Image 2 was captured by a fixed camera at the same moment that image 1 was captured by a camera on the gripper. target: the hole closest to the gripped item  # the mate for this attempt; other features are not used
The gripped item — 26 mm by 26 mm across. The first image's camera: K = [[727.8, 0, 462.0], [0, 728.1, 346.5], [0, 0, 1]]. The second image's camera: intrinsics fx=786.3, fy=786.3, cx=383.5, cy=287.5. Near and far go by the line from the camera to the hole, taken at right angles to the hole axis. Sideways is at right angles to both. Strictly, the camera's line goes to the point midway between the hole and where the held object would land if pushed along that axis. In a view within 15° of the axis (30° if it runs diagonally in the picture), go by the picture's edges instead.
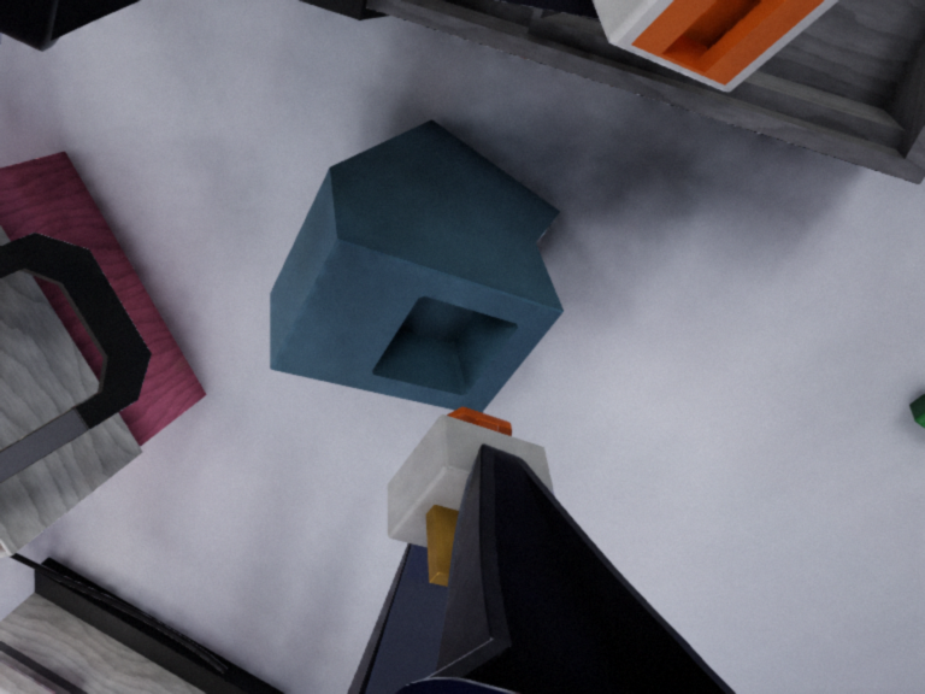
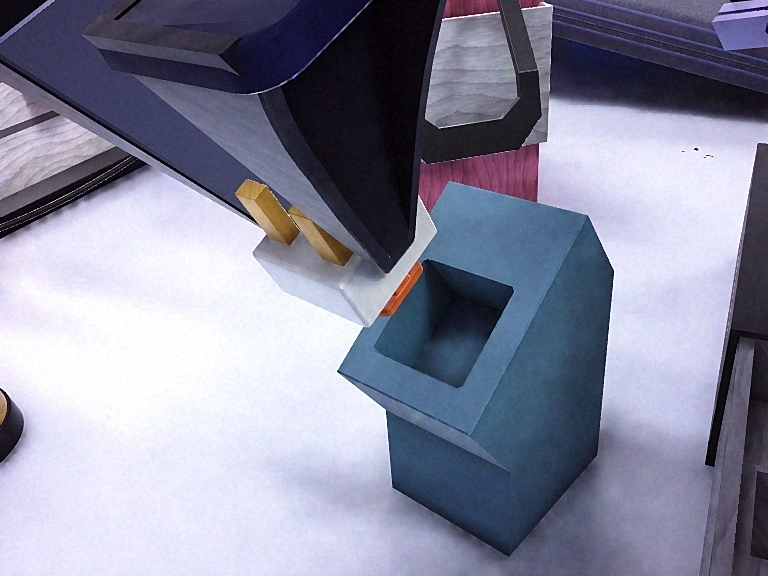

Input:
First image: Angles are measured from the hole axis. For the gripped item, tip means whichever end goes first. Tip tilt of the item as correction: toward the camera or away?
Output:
As correction, the tip should be tilted 5° toward the camera.
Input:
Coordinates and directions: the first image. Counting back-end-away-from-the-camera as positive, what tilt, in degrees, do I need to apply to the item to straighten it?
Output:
5 degrees
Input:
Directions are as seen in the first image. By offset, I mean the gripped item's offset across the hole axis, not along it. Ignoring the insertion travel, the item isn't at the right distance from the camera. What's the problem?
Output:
It's too far from the camera.
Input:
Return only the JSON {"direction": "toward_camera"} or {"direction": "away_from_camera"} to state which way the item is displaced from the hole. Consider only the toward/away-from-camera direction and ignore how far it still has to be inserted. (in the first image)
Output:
{"direction": "away_from_camera"}
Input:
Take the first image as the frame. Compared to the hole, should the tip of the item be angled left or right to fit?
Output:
Left.
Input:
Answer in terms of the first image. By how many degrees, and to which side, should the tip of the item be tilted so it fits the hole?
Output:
5° to the left
